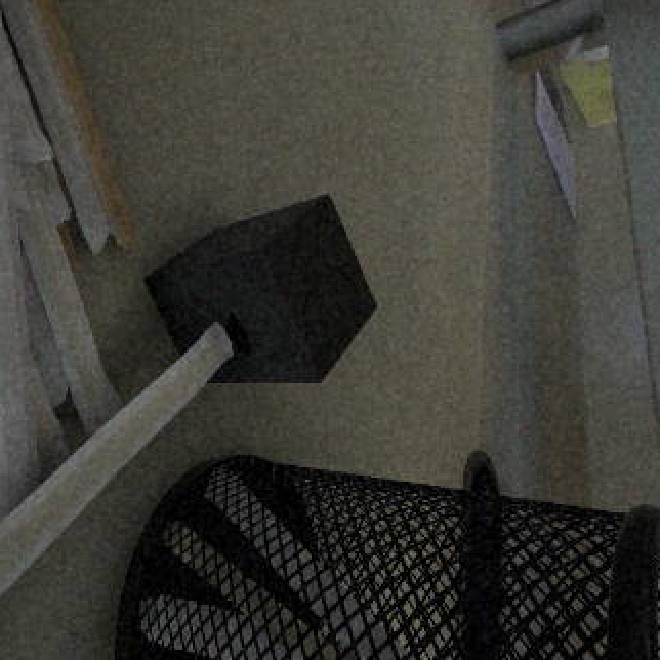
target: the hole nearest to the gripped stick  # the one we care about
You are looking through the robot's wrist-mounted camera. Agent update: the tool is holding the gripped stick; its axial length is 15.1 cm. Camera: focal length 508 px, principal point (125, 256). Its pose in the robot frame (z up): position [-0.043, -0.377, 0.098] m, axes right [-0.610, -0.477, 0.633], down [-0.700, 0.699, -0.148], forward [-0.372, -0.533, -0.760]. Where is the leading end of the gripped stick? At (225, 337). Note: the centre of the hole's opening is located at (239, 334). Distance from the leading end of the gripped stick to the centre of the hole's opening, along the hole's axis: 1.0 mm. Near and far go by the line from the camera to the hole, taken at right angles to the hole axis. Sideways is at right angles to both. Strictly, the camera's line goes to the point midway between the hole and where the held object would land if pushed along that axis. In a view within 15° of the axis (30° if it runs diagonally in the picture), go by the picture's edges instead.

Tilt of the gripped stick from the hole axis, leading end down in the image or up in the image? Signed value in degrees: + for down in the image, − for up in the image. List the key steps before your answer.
Leading end at (225, 337)
50 mm back along its center line: (95, 463)
If it were straight, that would be at (94, 461)
The difference has a component of 1.6 px down in the image
At about 5.07 px/mm, that's 1.6 / 5.07 = 0.3 mm
Its back end leans asin(0.3 / 50) = 0° that way
So: 0
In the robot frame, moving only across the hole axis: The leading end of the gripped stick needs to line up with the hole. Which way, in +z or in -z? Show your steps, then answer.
Move down in the image ≈ 1.8 mm, along [-0.80, 0.30, 0.51]
Move away from the camera ≈ -3.3 mm, along [-0.48, 0.18, -0.86]
z: 1.8 × 0.51 + -3.3 × -0.86 = 3.8 mm
So: +z
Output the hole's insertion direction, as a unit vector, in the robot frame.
[-0.35, -0.94, 0.00]
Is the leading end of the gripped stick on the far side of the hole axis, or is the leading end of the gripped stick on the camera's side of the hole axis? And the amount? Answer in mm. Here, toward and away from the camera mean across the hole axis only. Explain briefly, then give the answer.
Leading end at (225, 337), hole at (239, 334)
Gap along the axis ≈ 1.0 mm
Pushed straight in, it lands at (227, 335)
Its miss has a component of 8.7 px away from the camera
Scale that way ≈ 2.59 px/mm
Offset = 8.7 / 2.59 = 3.4 mm
So: far side, 3.4 mm
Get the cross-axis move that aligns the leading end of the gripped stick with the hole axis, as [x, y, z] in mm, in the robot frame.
[0.1, -0.1, 3.8]
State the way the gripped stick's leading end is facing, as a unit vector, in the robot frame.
[-0.35, -0.94, 0.00]
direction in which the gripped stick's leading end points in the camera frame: [0.66, -0.41, 0.63]
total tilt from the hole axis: 0°
